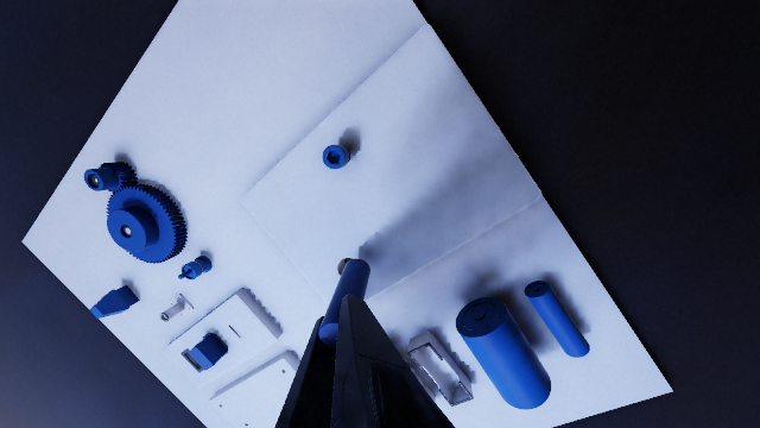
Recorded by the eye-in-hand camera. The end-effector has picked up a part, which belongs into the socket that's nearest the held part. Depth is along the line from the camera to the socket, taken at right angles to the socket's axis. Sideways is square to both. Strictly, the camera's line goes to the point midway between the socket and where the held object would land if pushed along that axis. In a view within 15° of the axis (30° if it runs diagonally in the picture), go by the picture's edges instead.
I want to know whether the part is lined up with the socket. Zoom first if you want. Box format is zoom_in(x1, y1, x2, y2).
zoom_in(290, 230, 430, 370)
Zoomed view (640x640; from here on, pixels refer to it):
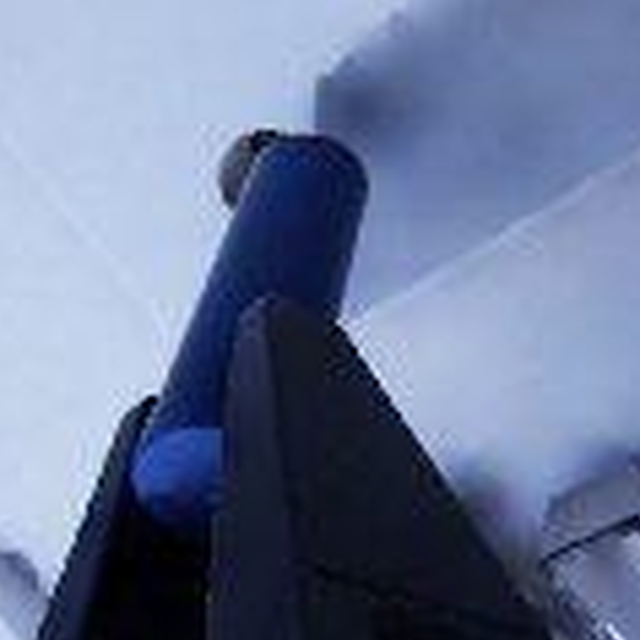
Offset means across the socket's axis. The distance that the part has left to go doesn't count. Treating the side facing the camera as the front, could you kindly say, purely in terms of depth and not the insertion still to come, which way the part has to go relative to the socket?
Toward the back
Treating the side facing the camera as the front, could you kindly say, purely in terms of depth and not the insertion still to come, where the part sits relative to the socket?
In front of it
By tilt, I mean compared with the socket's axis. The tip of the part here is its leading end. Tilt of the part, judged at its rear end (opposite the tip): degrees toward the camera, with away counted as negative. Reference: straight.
-4°
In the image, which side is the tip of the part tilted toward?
Left
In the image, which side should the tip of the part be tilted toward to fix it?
Right
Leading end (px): (310, 182)
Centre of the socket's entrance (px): (274, 183)
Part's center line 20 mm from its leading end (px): (278, 282)
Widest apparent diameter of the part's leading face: 120 px
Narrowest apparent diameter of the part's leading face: 98 px
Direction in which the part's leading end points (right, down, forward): [0.11, -0.39, 0.92]
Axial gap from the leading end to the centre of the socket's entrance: 0.011 m
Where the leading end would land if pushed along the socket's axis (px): (329, 145)
